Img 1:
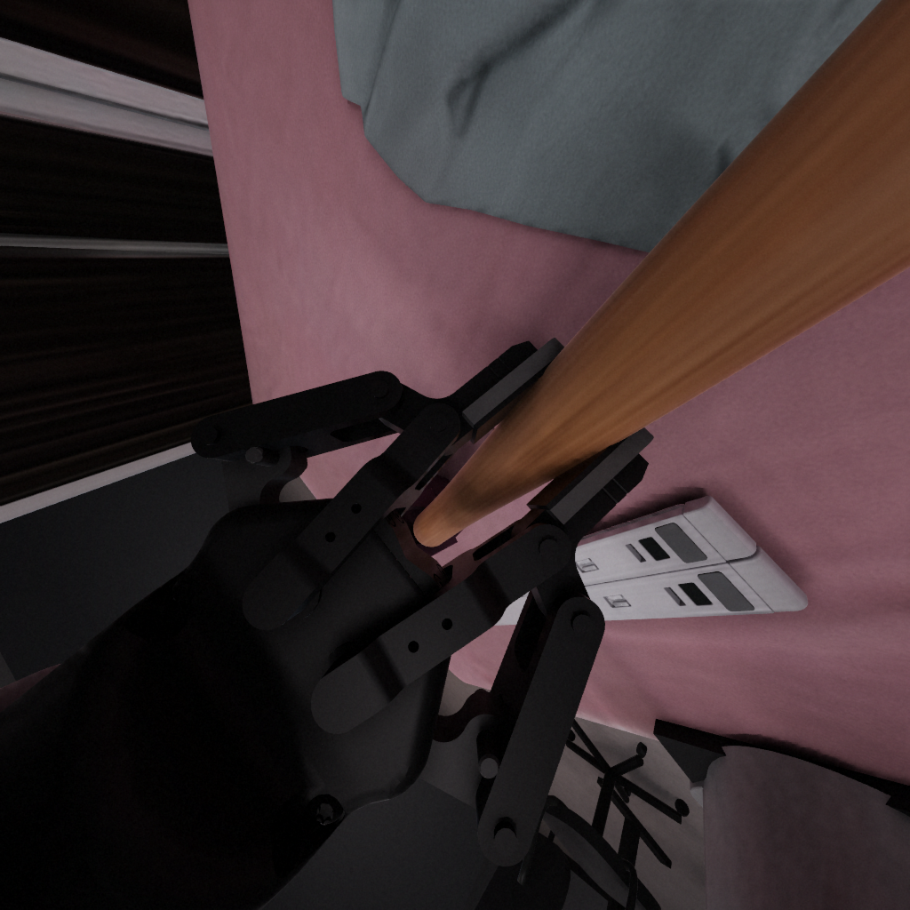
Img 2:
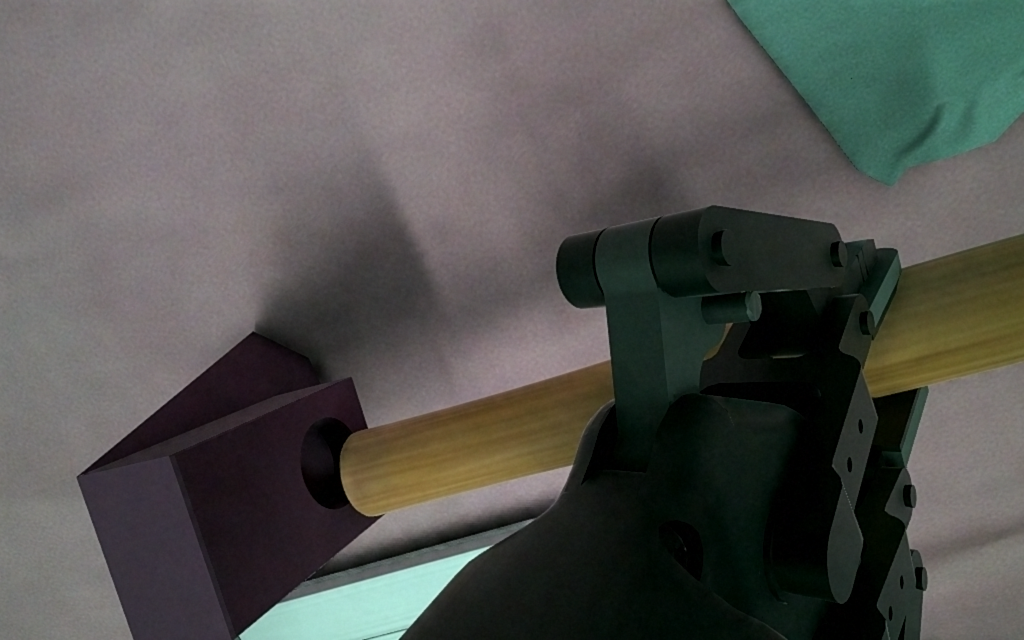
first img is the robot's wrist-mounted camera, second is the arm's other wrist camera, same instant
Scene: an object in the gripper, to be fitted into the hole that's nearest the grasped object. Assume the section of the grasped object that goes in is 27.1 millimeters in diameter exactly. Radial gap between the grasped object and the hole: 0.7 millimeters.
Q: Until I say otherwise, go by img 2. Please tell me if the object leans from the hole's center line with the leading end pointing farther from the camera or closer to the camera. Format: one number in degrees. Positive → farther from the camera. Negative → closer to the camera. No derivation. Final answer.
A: -6
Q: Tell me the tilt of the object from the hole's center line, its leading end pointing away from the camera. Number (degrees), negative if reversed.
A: -6
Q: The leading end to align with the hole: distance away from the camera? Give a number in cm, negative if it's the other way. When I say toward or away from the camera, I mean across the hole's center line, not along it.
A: -0.8
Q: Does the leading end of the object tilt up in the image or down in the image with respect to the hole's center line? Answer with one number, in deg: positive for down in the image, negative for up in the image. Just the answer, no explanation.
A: +4
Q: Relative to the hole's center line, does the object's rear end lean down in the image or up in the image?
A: up
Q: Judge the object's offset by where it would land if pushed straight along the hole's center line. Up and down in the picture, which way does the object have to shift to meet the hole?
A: Up
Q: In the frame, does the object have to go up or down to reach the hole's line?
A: It has to go up in the frame.
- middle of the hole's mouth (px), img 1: (417, 524)
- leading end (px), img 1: (430, 528)
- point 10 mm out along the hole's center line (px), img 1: (420, 522)
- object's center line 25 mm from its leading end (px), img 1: (440, 520)
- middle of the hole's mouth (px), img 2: (332, 462)
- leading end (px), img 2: (362, 474)
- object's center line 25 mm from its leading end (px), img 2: (431, 456)
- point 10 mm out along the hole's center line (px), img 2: (358, 457)
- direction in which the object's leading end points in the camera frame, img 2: [-0.91, 0.29, 0.28]
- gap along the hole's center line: 0.4 cm
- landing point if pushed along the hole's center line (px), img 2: (351, 476)
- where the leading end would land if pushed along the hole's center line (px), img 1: (429, 529)
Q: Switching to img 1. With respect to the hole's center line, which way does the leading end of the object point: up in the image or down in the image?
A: down
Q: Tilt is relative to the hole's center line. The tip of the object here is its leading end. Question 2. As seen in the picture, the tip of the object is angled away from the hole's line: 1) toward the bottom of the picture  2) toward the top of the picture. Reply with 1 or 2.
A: 1
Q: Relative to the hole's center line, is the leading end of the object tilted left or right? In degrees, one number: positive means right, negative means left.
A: -5
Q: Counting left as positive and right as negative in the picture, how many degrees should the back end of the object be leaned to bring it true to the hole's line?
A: 5°
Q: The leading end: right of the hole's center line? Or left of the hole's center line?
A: right
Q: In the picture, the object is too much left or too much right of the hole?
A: Too much right
